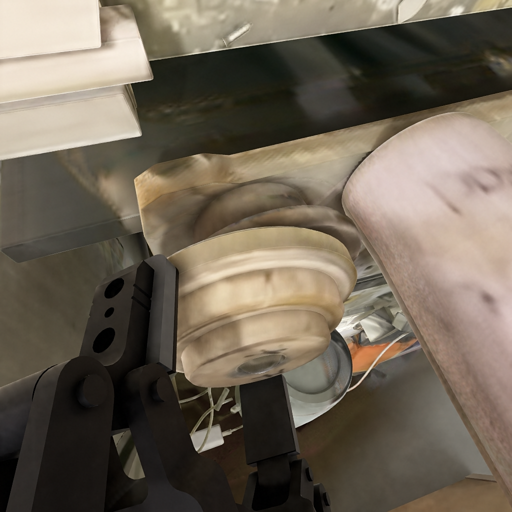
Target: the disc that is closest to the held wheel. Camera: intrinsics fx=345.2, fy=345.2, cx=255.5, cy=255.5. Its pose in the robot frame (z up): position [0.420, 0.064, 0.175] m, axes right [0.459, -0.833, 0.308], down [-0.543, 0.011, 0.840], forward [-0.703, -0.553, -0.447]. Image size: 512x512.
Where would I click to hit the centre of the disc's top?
(270, 284)
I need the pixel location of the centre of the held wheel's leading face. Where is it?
(243, 292)
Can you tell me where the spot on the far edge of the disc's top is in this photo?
(277, 311)
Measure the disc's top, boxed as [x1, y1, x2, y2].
[173, 225, 361, 324]
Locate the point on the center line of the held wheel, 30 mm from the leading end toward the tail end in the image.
(259, 359)
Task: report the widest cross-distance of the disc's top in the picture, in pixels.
198 px
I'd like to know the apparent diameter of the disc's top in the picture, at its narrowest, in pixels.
75 px
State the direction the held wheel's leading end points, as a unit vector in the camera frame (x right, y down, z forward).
[-0.24, -0.82, 0.51]
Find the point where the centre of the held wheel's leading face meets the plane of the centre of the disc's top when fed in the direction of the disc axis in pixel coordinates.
(239, 282)
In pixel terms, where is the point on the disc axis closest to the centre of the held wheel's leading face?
(273, 293)
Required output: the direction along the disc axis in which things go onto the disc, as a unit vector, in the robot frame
[0.00, 0.00, -1.00]
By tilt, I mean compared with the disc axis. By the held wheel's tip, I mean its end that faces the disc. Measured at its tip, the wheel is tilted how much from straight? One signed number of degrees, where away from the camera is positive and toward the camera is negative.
+4°
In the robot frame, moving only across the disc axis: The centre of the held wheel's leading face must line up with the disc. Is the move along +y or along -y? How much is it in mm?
-y, 18.8 mm
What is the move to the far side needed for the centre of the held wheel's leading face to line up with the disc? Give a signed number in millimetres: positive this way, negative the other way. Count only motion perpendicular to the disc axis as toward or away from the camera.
13.9
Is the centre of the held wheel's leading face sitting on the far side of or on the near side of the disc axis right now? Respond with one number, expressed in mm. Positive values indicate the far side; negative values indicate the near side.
-13.9
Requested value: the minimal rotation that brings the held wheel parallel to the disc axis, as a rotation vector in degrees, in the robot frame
[5, -1, 0]
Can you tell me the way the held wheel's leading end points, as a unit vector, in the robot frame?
[-0.02, -0.09, -1.00]
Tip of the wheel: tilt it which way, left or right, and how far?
3° to the left
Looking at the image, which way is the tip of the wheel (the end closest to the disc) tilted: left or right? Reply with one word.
right
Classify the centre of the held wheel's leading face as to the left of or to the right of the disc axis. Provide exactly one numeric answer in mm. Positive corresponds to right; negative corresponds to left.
-13.1
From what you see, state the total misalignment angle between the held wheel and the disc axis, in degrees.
5°
